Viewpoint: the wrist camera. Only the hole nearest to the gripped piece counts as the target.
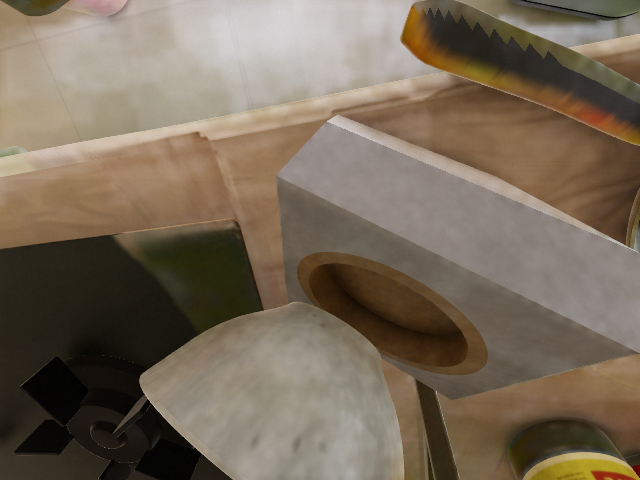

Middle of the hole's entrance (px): [379, 318]
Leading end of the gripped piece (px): [332, 333]
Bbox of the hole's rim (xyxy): [308, 263, 468, 366]
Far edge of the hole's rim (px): [364, 340]
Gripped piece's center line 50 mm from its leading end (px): [271, 441]
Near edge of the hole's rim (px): [403, 284]
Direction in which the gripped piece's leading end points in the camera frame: [0.51, -0.73, 0.46]
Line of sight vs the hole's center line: 67°
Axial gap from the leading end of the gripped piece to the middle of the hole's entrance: 22.9 mm
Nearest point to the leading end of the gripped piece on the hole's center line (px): [360, 357]
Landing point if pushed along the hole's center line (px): [354, 294]

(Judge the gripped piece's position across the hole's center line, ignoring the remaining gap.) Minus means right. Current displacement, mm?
16.8 mm

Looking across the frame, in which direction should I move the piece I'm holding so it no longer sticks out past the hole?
To the right.

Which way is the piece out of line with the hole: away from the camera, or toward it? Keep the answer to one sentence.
It is out of line toward the camera.

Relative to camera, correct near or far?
Far

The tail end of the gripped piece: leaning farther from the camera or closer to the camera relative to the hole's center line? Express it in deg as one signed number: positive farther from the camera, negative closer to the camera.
2
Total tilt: 2°
